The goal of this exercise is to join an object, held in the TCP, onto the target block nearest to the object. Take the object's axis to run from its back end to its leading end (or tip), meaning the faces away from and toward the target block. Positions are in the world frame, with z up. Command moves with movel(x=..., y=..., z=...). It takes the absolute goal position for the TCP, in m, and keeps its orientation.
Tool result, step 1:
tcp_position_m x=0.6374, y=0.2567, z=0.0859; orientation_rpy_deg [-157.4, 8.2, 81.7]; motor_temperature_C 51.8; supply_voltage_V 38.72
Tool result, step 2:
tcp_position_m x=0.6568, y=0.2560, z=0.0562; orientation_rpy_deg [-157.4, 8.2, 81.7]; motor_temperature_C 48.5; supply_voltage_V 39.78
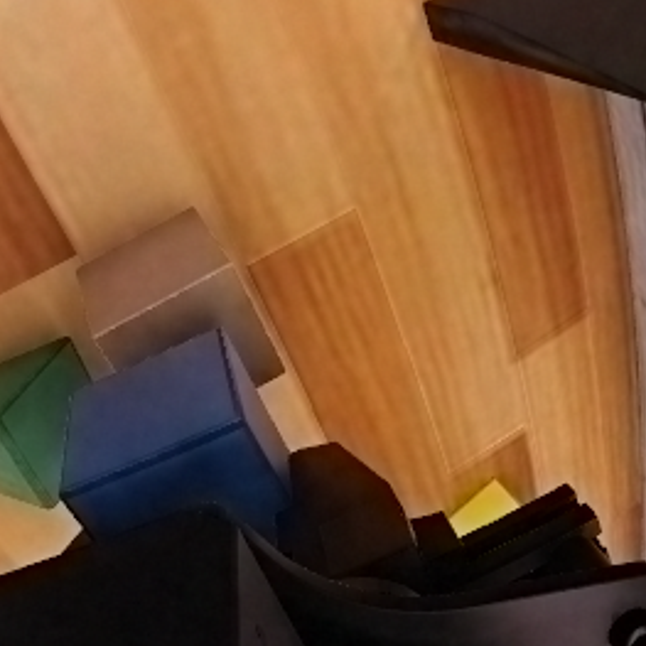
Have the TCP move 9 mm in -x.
movel(x=0.6478, y=0.2560, z=0.0562)
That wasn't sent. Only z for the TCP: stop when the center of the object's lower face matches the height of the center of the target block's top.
movel(x=0.6568, y=0.2560, z=0.0379)
